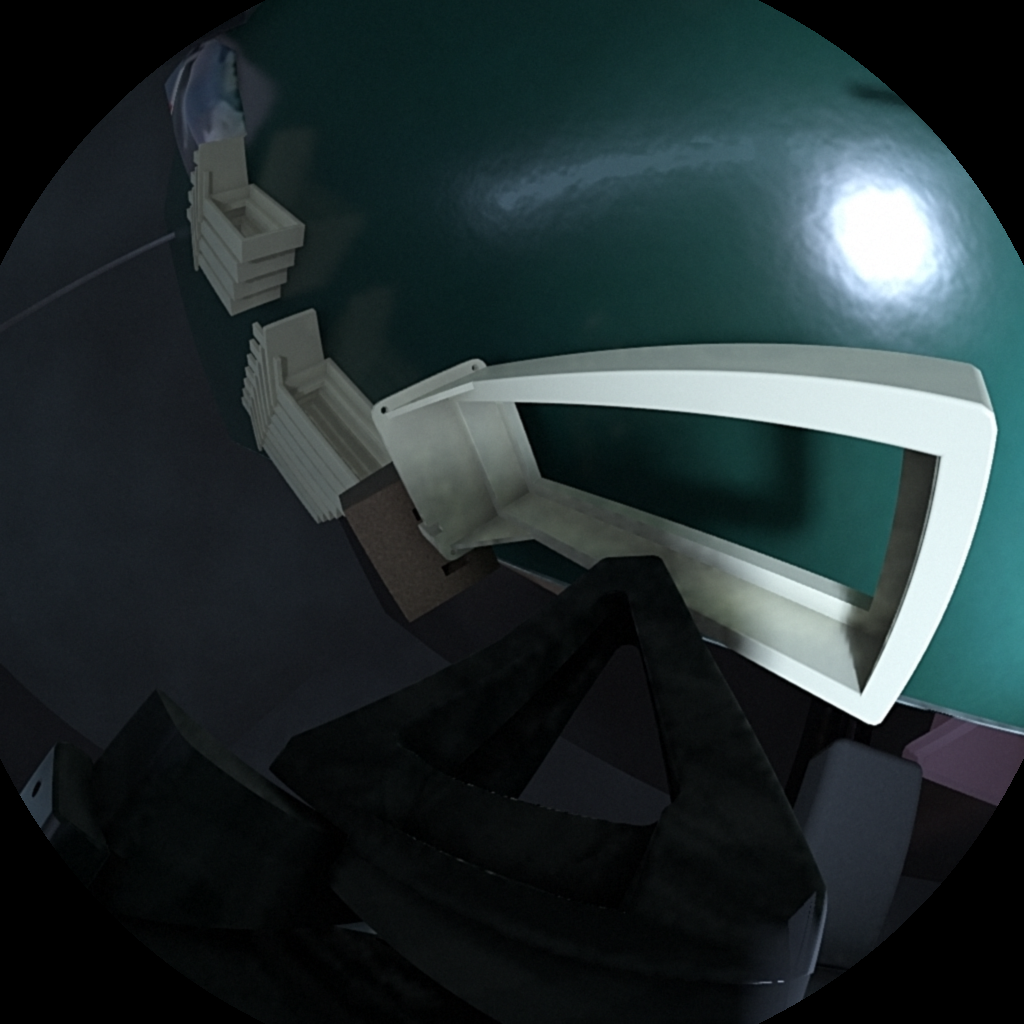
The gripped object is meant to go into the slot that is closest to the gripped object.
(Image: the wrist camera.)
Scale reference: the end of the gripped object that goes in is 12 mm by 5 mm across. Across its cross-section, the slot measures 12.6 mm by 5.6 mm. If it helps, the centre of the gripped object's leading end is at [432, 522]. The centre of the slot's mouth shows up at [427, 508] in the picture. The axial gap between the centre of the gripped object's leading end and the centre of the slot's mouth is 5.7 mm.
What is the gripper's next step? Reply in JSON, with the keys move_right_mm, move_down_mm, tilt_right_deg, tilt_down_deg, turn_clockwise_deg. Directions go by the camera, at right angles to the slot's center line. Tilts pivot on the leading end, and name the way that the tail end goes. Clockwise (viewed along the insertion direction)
{"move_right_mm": -0.1, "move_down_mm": -4.4, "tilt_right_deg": -1, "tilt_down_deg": -1, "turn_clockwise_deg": 1}
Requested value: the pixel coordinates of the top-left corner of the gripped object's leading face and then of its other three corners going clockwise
[417, 524], [442, 509], [447, 519], [422, 534]
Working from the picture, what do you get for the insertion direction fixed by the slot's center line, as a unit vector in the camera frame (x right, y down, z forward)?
[-0.47, -0.24, 0.85]
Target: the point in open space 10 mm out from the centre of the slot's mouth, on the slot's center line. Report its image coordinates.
[434, 514]
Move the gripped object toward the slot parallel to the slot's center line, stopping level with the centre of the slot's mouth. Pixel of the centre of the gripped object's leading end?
[428, 518]
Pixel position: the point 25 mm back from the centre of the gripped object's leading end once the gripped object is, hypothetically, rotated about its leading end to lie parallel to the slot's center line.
[453, 541]
